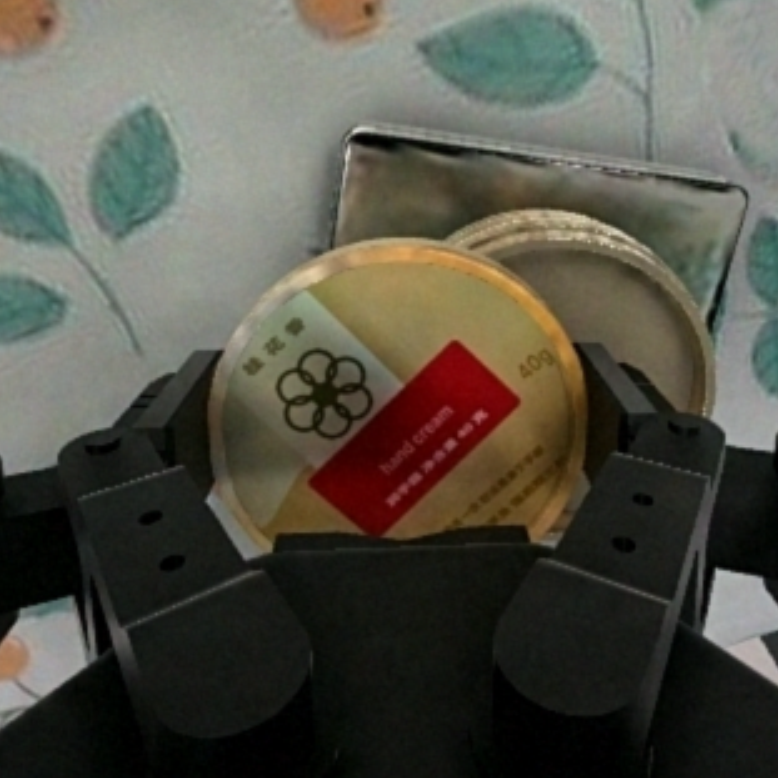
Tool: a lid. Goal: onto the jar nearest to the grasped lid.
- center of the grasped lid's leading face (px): (401, 415)
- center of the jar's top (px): (551, 399)
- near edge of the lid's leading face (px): (360, 241)
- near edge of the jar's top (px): (523, 240)
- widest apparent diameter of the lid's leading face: 365 px
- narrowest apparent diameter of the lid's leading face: 338 px
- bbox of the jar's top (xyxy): [381, 237, 716, 544]
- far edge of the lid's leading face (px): (438, 572)
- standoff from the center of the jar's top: 3 mm
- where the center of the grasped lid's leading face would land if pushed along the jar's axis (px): (401, 406)
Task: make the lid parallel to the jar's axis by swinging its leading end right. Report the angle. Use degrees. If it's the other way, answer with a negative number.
1
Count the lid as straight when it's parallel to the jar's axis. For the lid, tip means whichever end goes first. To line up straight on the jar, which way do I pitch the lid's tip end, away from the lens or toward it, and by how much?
Toward the lens, 4°
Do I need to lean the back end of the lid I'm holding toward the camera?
No.
